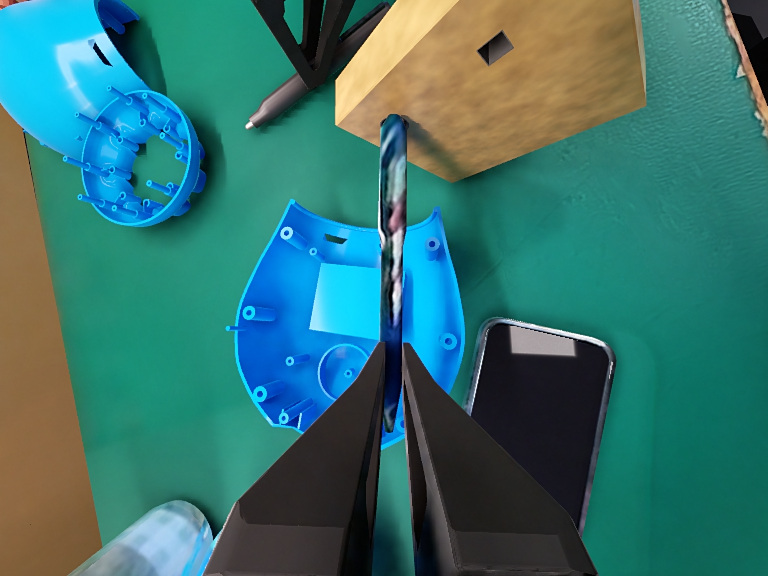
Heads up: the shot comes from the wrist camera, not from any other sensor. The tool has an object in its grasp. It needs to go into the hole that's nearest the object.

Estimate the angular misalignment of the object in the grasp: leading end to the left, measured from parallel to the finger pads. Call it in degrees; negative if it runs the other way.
0

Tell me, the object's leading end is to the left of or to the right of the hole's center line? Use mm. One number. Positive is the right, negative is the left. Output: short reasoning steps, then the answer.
Leading end at (394,116), hole at (394,125)
Gap along the axis ≈ 1.9 mm
Pushed straight in, it lands at (394,112)
Its miss has a component of 0.5 px to the left
Scale that way ≈ 2.15 px/mm
Offset = 0.5 / 2.15 = 0.2 mm
So: -0.2

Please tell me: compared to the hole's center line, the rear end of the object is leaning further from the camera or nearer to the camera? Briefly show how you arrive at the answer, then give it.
Leading end at (394,116)
50 mm back along its center line: (392,229)
If it were straight, that would be at (394,227)
The difference has a component of 1.7 px further from the camera
At about 0.58 px/mm, that's 1.7 / 0.58 = 2.9 mm
Its rear end leans asin(2.9 / 50) = 3° that way, so its leading end points nearer to the camera
So: further

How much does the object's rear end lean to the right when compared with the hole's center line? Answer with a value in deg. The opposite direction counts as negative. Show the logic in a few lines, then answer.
Leading end at (394,116)
50 mm back along its center line: (392,229)
If it were straight, that would be at (394,227)
The difference has a component of 2.1 px to the left
At about 2.22 px/mm, that's 2.1 / 2.22 = 0.9 mm
Its rear end leans asin(0.9 / 50) = 1° that way, so its leading end points to the right
So: -1

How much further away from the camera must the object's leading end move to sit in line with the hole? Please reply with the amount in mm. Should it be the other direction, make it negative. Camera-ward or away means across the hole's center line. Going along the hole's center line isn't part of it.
+8.4

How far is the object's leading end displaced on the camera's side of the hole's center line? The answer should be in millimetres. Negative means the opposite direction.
+8.4

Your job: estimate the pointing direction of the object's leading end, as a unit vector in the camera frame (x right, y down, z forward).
[0.01, -1.00, -0.04]
